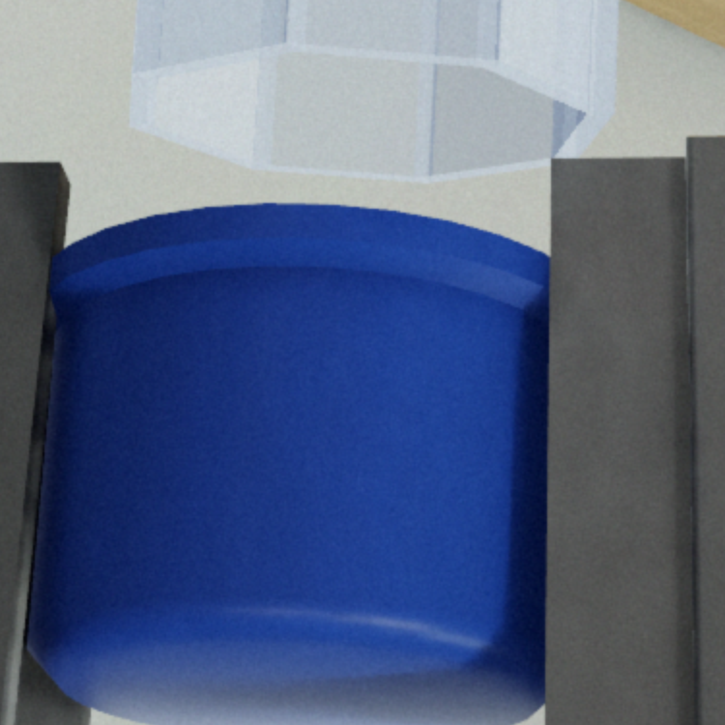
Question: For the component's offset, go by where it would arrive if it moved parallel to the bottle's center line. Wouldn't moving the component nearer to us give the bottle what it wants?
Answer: Yes
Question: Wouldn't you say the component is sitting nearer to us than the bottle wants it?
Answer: No
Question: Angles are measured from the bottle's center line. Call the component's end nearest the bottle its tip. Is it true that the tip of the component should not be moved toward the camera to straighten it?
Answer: No
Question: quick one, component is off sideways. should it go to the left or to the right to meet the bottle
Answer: to the right
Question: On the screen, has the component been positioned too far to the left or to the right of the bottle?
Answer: It has been positioned too far to the left.
